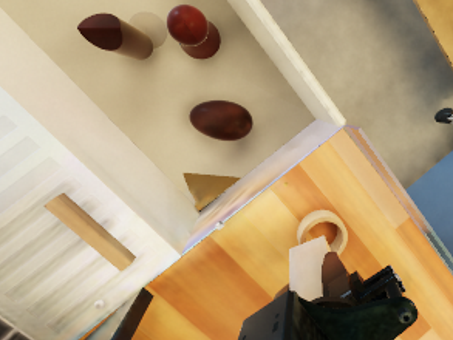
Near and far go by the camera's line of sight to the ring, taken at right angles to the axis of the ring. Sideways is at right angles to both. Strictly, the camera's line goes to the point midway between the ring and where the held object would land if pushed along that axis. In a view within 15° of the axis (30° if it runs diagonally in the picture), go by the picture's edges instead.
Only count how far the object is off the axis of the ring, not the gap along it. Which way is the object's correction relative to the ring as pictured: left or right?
Right

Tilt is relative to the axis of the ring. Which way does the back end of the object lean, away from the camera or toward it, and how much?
Away from the camera, 4 degrees.

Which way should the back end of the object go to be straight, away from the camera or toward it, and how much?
Toward the camera, 4 degrees.

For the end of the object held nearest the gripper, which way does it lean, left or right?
left

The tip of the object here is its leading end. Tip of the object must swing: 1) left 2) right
1

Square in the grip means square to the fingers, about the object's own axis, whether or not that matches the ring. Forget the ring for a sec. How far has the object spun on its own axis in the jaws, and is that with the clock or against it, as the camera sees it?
15 degrees with the clock
